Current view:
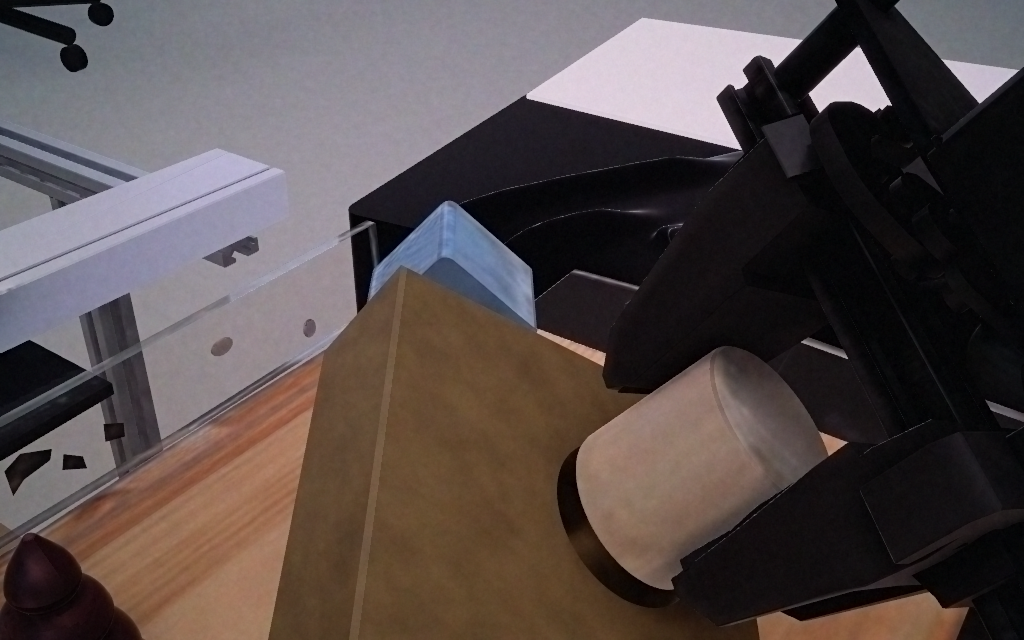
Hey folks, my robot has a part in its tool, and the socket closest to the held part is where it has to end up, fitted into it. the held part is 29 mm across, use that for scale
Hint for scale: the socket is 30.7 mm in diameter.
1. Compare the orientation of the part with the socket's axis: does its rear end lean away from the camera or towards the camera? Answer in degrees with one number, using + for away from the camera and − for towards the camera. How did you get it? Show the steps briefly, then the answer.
If it were straight, the part would be seen about 52° from end-on
It's seen about 58° from end-on
Its rear end leans 58 - 52 = 6° away from the camera, so its leading end points towards the camera
Answer: 6

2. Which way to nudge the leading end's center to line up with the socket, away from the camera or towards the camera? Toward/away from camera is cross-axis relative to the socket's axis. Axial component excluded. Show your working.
Leading end at (635, 510), socket at (628, 521)
Gap along the axis ≈ 4.3 mm
Pushed straight in, it lands at (618, 521)
Its miss has a component of 7.4 px towards the camera
Scale that way ≈ 3.7 px/mm
Offset = 7.4 / 3.7 = 2.0 mm
Answer: Away

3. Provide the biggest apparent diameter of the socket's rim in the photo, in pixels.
183

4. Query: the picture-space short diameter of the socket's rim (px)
113

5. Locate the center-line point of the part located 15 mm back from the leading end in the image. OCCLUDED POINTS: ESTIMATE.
(702, 468)

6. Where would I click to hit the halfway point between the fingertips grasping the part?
(687, 480)

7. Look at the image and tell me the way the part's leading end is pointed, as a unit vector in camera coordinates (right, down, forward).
[-0.66, 0.54, 0.52]
